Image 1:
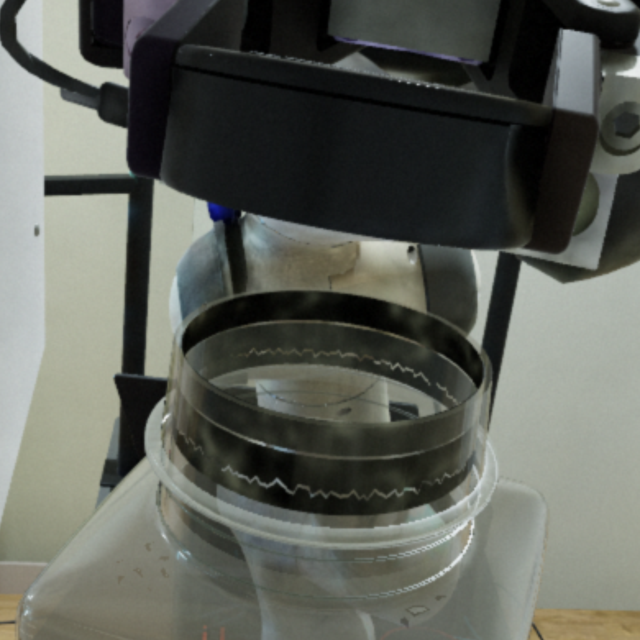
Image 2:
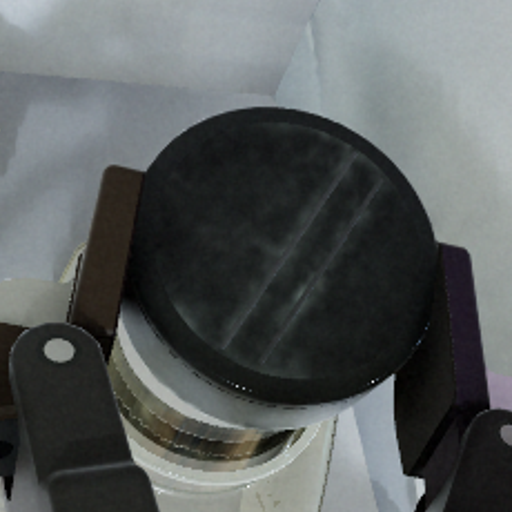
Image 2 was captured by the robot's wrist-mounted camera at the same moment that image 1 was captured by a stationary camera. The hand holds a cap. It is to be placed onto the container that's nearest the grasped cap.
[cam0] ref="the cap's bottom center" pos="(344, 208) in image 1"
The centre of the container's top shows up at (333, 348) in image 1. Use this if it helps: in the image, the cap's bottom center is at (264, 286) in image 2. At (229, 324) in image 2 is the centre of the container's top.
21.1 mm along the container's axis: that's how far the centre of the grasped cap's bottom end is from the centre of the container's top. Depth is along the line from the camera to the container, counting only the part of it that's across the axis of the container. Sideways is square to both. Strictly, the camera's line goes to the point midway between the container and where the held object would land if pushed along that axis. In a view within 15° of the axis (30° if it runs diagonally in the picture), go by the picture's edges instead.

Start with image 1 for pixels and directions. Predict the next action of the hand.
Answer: Swing the cap's rear end 4° left and 12° towards the camera, pivoting on its bottom. Move the cap 4 mm towards the camera. Then push it straight on.
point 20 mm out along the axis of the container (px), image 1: (347, 224)
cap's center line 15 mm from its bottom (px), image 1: (362, 105)
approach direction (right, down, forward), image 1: [-0.09, 0.90, 0.43]
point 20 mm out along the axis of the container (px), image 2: (258, 271)
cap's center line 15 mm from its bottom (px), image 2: (286, 255)
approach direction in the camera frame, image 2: [-0.36, 0.53, 0.77]
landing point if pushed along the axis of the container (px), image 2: (233, 341)
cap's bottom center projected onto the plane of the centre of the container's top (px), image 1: (329, 338)
